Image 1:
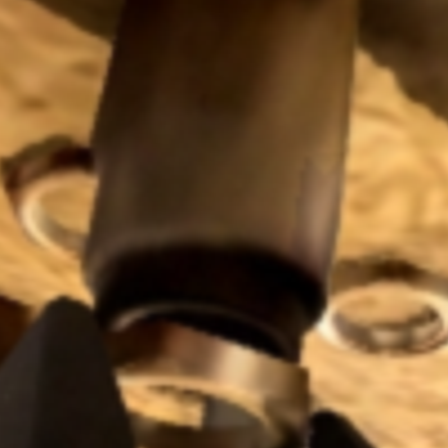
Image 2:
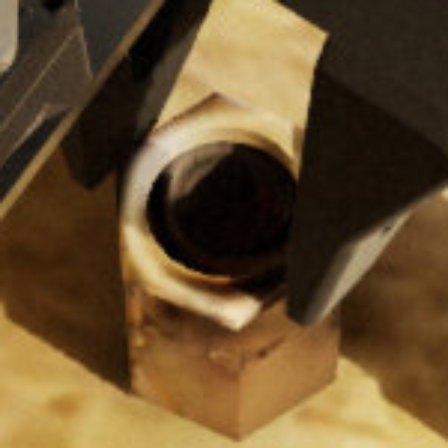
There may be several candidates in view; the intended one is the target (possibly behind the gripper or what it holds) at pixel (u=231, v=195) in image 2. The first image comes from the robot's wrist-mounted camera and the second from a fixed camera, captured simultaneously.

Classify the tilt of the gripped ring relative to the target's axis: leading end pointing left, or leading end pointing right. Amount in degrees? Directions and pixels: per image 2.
right, 1°
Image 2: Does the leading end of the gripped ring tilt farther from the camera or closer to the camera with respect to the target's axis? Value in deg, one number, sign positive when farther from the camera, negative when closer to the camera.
1
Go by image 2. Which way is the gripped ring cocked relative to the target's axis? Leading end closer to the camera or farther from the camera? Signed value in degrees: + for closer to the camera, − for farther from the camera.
-1
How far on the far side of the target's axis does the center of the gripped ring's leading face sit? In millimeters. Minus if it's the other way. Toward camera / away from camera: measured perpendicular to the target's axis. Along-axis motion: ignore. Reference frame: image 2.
-3.8
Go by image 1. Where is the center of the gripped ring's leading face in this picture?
[184, 390]
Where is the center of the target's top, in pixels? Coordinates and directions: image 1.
[194, 349]
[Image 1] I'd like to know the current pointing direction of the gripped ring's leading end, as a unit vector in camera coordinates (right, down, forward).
[0.15, -0.89, 0.42]
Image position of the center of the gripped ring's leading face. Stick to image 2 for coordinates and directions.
[225, 215]
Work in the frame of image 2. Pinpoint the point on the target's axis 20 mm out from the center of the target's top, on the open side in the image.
[231, 124]
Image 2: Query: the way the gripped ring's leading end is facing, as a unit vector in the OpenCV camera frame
[-0.01, 0.41, 0.91]
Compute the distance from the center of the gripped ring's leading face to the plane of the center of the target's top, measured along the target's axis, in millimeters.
2.8 mm
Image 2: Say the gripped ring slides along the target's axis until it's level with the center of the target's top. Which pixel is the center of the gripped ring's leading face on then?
[225, 224]
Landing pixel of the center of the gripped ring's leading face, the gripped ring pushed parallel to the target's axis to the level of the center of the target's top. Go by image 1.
[188, 365]
